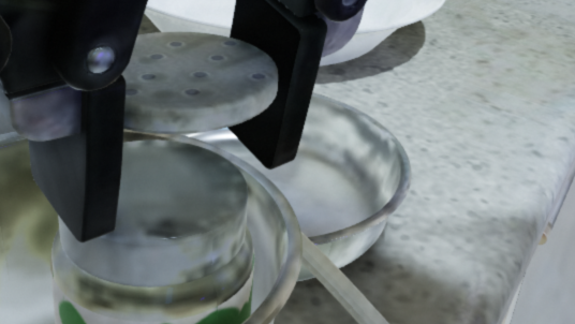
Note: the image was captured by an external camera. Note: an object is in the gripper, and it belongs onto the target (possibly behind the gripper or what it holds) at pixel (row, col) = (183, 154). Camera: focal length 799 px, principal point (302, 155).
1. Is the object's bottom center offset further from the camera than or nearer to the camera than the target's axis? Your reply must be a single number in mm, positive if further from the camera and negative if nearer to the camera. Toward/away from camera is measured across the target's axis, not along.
-7

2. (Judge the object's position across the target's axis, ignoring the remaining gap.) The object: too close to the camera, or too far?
Too close

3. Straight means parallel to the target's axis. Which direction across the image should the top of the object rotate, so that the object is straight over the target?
Right

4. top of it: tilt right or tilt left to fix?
right

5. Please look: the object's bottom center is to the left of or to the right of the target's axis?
Right

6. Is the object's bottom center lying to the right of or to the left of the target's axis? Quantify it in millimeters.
5 mm right
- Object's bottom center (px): (177, 89)
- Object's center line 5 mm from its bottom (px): (177, 66)
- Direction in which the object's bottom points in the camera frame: [-0.05, 0.87, 0.49]
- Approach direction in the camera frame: [-0.09, 0.86, 0.50]
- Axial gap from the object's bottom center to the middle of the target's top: 26 mm
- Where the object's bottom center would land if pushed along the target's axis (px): (176, 200)
